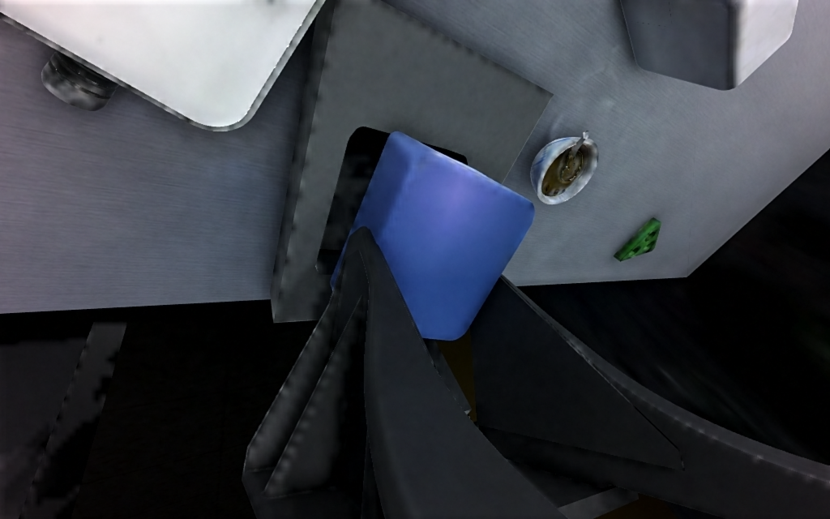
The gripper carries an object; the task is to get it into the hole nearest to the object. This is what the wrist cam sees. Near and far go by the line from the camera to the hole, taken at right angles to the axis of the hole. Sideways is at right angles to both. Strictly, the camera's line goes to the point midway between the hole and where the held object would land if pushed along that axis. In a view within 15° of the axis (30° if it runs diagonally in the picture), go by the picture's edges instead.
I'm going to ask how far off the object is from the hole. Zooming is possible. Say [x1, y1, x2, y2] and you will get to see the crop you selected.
[210, 70, 520, 380]
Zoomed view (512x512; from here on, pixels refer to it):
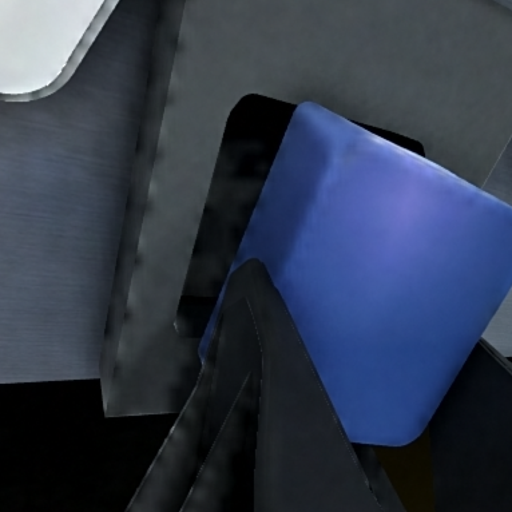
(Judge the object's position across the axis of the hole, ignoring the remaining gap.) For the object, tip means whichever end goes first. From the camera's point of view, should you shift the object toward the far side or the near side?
The near side
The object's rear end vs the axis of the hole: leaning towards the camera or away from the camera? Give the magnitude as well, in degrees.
Towards, 11°
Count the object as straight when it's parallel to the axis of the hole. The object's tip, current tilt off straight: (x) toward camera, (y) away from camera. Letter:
y
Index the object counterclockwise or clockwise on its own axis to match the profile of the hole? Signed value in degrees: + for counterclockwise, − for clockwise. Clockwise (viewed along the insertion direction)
9
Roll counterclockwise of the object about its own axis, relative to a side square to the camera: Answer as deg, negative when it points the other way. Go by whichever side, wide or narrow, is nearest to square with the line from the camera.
25
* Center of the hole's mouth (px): [298, 243]
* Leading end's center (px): [332, 265]
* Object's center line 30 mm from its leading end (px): [380, 315]
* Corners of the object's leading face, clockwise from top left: [299, 93], [464, 178], [355, 384], [193, 356]
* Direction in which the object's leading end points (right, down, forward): [-0.39, -0.47, 0.79]
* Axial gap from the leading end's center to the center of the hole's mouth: 11.0 mm
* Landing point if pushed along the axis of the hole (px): [318, 244]
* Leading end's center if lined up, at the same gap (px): [312, 264]
